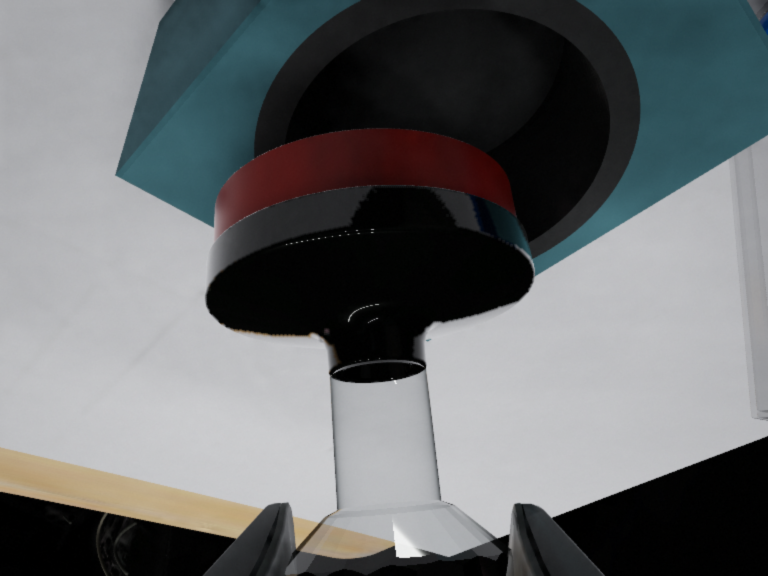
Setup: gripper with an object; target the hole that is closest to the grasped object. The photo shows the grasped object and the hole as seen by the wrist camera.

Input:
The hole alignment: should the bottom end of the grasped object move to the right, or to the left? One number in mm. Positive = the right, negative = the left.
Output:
+15
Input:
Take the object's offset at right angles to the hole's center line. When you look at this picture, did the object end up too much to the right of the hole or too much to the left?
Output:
left
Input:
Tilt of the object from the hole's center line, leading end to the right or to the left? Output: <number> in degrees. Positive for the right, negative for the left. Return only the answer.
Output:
+1.2
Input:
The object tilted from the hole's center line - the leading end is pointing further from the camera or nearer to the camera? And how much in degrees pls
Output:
17.8° nearer
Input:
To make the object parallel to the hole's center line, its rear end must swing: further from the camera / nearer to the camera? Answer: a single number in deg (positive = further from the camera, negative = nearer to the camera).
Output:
-17.8
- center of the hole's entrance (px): (446, 164)
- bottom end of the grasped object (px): (364, 214)
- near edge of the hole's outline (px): (435, 11)
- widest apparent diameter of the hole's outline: 330 px
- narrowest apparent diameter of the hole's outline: 254 px
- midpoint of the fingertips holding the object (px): (396, 543)
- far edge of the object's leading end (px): (380, 269)
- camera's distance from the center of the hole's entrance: 11.9 cm
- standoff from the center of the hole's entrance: 10 mm
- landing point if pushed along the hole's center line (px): (361, 174)
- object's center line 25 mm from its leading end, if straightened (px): (373, 334)
